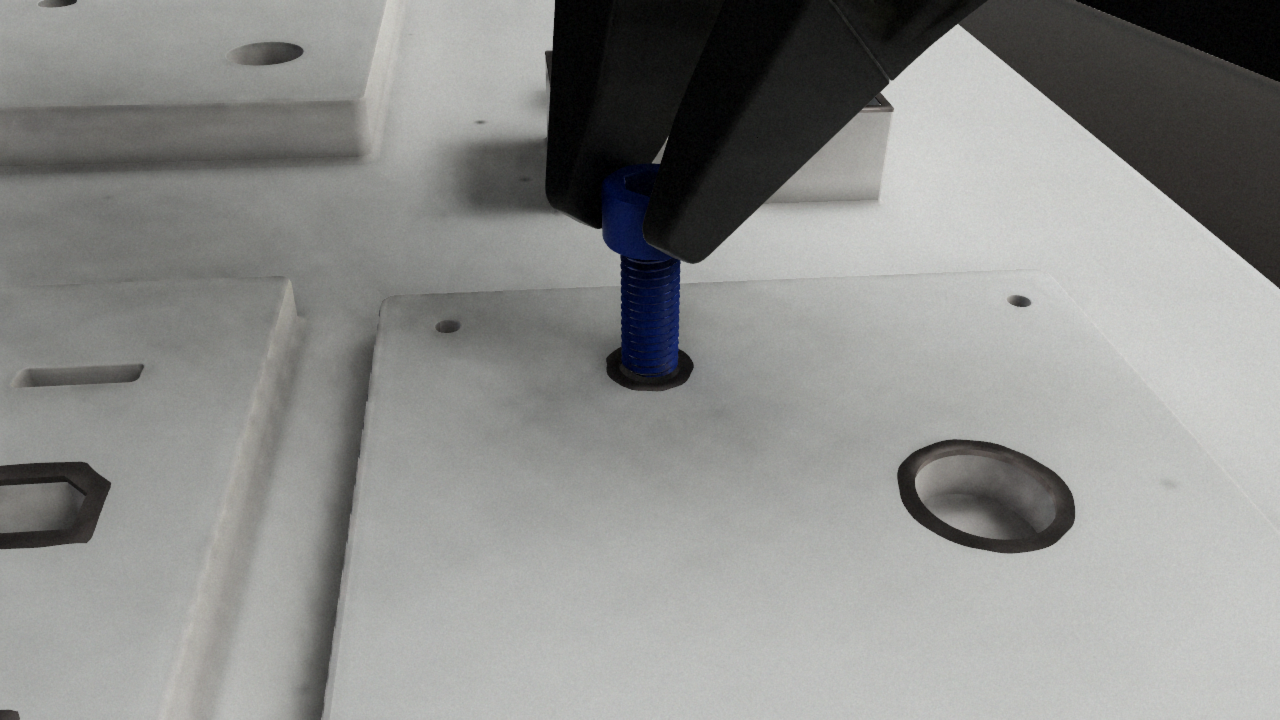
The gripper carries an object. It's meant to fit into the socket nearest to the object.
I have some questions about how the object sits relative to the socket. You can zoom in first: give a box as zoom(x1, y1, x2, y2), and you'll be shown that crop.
zoom(530, 220, 740, 430)
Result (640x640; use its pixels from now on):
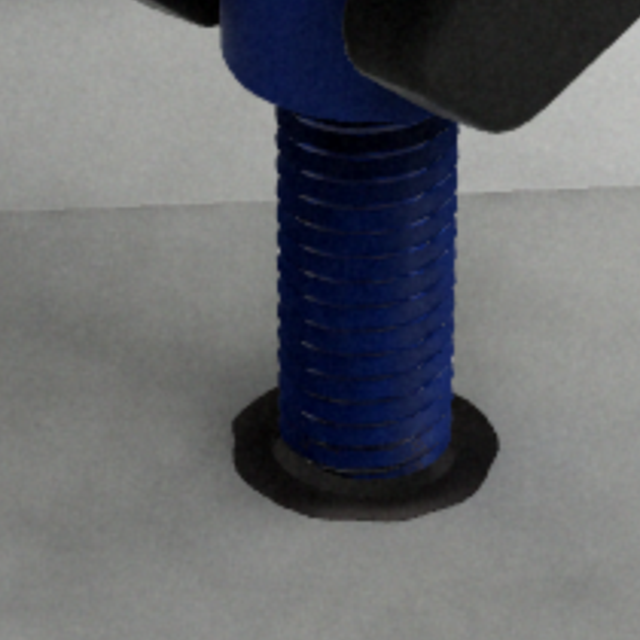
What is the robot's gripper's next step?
It's lined up and straight, so slide it straight in.
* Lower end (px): (365, 434)
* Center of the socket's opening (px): (364, 443)
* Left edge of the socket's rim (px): (270, 439)
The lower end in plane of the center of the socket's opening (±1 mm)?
Yes
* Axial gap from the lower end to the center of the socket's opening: 0.3 mm
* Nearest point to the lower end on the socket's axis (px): (364, 437)
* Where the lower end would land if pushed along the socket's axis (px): (364, 439)
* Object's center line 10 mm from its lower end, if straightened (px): (371, 251)
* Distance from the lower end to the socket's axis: 0.3 mm
